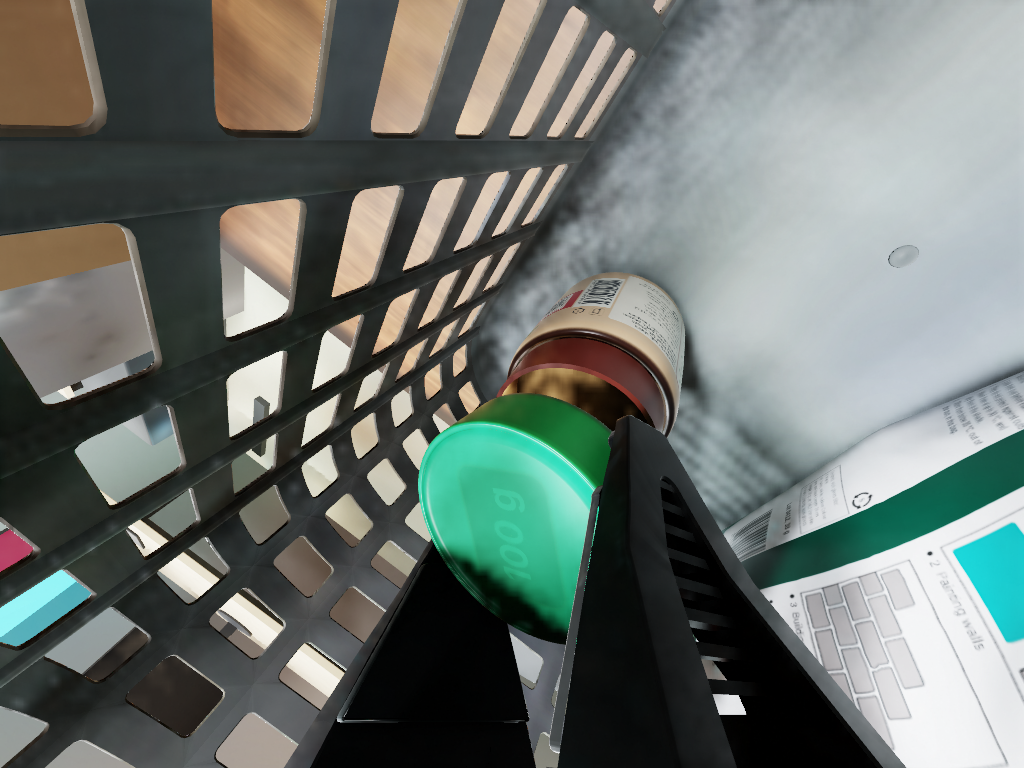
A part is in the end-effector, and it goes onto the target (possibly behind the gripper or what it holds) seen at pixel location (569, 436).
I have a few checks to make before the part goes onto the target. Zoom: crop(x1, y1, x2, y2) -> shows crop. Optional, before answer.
crop(420, 350, 790, 720)
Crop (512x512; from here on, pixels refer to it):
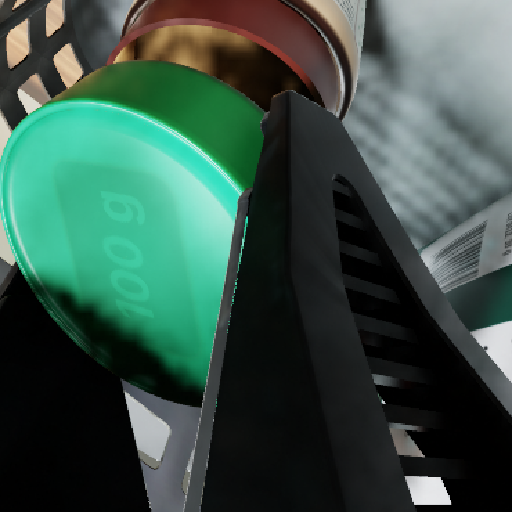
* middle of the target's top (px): [206, 119]
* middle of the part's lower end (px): [171, 203]
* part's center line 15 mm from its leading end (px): [135, 244]
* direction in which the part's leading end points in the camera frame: [0.53, -0.31, 0.79]
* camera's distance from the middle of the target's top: 13.6 cm
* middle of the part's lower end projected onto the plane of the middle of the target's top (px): [204, 127]
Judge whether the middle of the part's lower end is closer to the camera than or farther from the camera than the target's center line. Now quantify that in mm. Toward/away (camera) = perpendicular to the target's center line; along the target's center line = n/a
farther, 2.9 mm
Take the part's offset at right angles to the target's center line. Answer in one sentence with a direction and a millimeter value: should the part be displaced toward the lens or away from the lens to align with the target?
It should be displaced 2.9 mm toward the lens.
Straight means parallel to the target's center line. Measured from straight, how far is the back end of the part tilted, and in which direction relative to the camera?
10°, toward the camera
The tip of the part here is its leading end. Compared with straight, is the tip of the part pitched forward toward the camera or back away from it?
The tip is pitched back away from the camera.
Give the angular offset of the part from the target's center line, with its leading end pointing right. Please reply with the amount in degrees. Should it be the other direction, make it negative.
12
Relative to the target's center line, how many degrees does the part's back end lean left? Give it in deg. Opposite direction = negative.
12
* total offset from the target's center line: 2.9 mm
